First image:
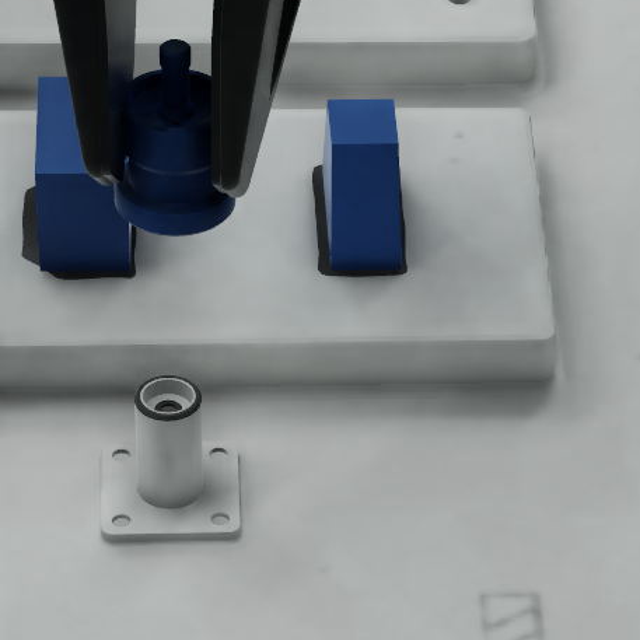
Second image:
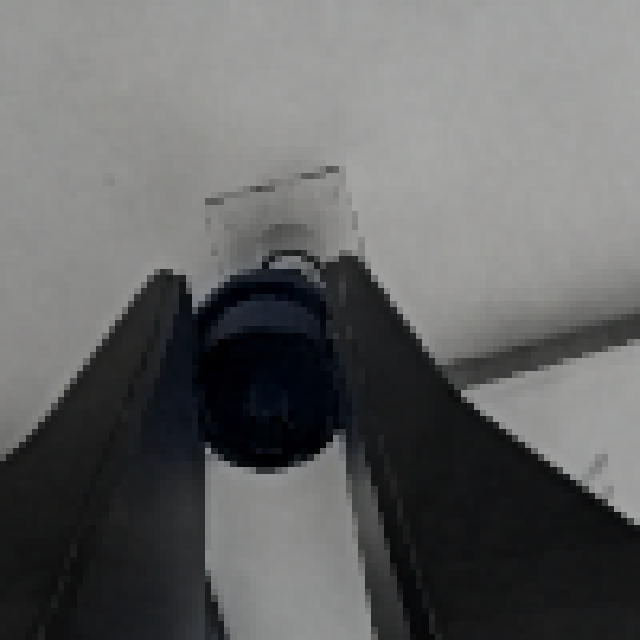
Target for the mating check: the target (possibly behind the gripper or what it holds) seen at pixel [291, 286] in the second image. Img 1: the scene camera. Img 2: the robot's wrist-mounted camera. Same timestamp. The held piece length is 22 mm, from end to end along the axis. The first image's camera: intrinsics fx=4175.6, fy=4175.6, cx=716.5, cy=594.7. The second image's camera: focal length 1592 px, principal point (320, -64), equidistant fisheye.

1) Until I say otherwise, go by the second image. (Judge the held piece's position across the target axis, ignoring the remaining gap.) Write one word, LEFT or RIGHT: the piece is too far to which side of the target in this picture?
LEFT
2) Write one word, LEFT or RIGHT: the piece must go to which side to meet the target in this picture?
RIGHT
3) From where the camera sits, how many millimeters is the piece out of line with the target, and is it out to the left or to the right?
2.5 mm, to the left
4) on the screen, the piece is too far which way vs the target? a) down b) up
b
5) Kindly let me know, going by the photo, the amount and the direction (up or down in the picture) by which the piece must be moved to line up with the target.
Down, 3.5 mm
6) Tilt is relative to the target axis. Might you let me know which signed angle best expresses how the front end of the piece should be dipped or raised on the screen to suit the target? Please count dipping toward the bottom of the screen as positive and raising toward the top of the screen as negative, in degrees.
+3.6°
